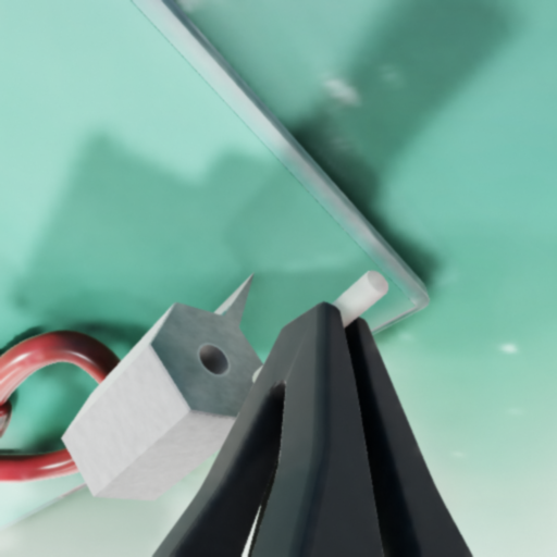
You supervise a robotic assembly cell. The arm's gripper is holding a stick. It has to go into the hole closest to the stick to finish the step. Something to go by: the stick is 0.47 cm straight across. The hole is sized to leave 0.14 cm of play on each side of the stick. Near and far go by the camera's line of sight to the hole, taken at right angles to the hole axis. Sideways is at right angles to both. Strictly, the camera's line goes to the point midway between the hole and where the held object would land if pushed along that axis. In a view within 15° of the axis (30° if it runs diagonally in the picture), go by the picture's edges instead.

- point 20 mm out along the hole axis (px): (268, 308)

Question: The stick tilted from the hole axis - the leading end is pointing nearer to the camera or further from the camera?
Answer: further

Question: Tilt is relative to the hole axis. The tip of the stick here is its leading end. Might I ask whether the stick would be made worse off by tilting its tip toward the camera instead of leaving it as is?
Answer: No
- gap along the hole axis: 10.0 mm
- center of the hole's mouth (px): (214, 359)

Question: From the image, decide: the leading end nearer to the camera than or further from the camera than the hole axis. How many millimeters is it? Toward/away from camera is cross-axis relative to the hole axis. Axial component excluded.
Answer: nearer, 4.9 mm
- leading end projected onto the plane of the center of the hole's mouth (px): (233, 405)

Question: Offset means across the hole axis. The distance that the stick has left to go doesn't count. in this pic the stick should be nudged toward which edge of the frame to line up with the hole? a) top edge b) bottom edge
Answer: a

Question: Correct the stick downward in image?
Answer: No
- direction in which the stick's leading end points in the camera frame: [-0.53, 0.55, 0.64]
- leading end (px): (261, 381)
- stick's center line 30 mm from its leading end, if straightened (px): (361, 297)
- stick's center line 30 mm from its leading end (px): (350, 305)
